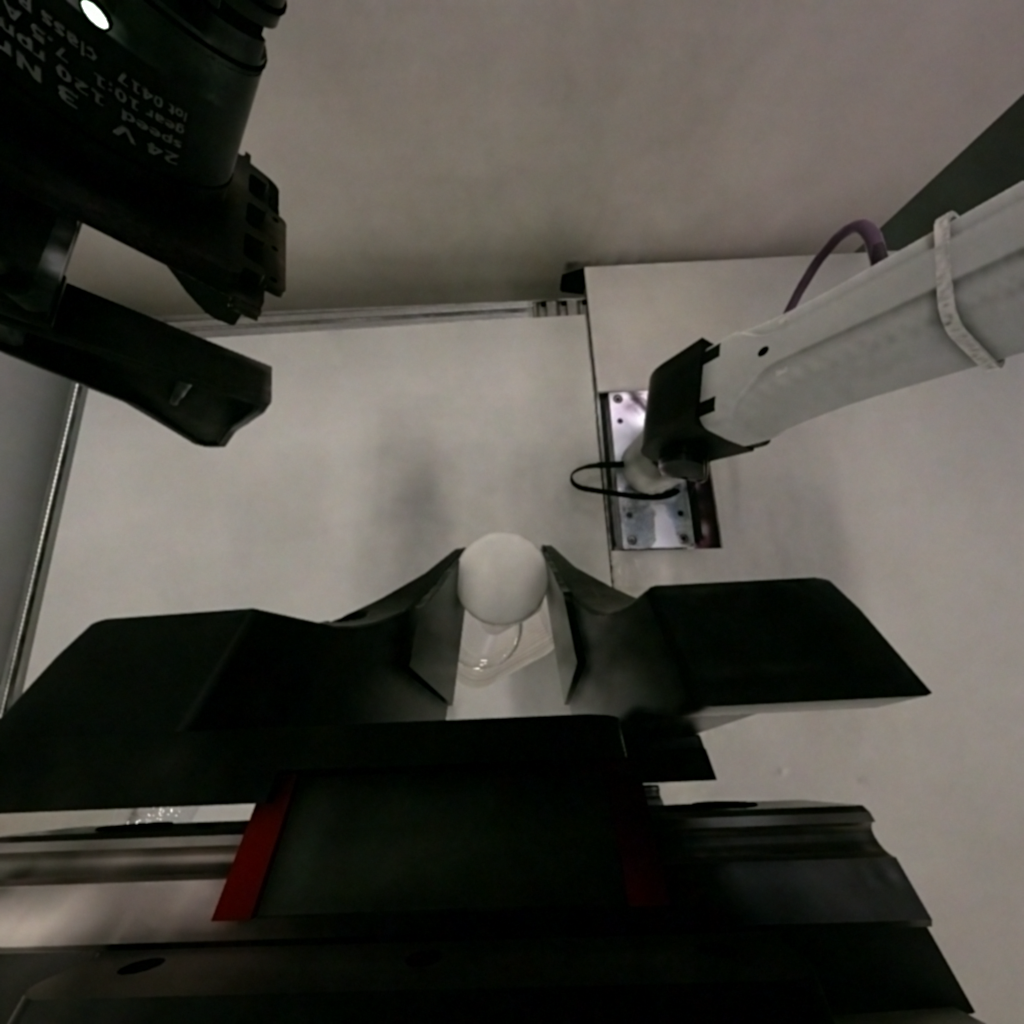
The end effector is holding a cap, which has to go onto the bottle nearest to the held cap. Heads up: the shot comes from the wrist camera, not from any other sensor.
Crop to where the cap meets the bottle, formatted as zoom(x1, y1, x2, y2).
zoom(350, 440, 620, 710)
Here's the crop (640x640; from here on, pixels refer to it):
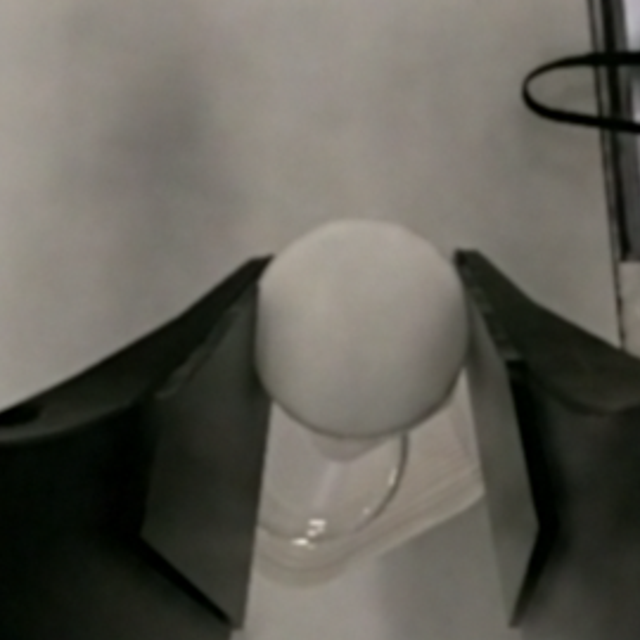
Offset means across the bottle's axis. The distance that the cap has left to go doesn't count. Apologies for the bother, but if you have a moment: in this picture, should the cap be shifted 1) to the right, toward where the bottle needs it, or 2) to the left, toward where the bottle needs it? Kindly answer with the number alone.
2
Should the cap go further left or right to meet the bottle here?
left
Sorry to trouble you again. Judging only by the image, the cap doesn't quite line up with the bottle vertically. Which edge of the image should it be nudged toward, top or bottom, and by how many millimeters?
Bottom, 23.1 mm
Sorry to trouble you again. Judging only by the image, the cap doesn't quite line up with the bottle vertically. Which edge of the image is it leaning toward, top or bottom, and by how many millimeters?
Top, 23.1 mm
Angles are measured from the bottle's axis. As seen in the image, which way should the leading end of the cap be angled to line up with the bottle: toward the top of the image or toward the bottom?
top
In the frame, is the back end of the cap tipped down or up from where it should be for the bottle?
up
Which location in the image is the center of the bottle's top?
(304, 452)
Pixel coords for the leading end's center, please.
(362, 332)
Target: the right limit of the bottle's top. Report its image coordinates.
(395, 452)
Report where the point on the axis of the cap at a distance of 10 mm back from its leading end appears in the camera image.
(359, 322)
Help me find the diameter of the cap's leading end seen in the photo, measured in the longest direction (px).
211
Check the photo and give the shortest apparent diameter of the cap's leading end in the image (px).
206
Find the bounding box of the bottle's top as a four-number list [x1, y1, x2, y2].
[214, 359, 394, 549]
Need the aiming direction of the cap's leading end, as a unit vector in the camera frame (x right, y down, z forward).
[0.04, 0.39, 0.92]
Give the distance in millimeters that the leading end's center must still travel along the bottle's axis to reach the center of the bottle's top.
Hard to tell when looking along the axis: about 0 to 16 mm. A side view would help.
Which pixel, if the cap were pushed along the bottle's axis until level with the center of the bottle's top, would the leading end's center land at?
(365, 330)
